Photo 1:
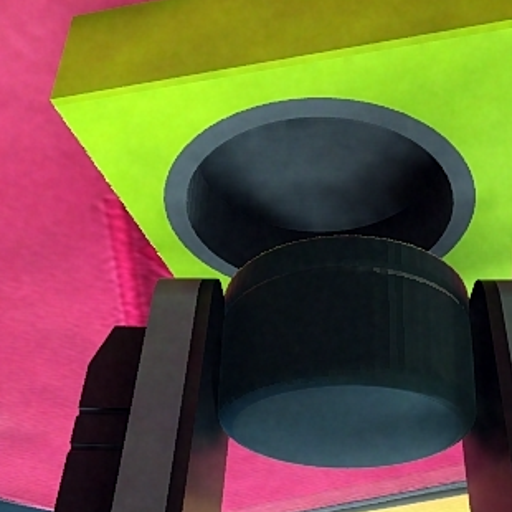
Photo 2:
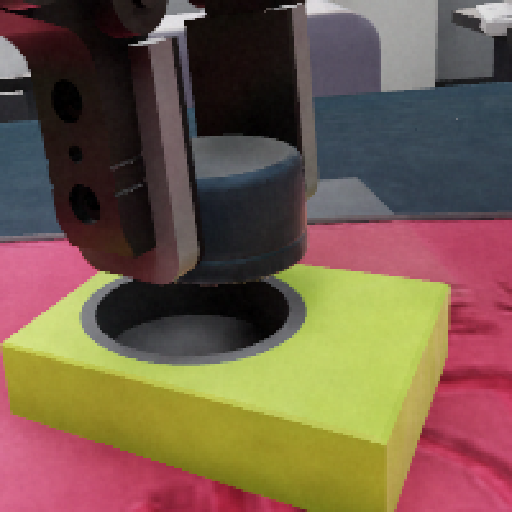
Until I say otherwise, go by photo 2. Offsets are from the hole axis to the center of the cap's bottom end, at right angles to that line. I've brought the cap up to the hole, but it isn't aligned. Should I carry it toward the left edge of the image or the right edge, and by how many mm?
The left edge, 5.5 mm
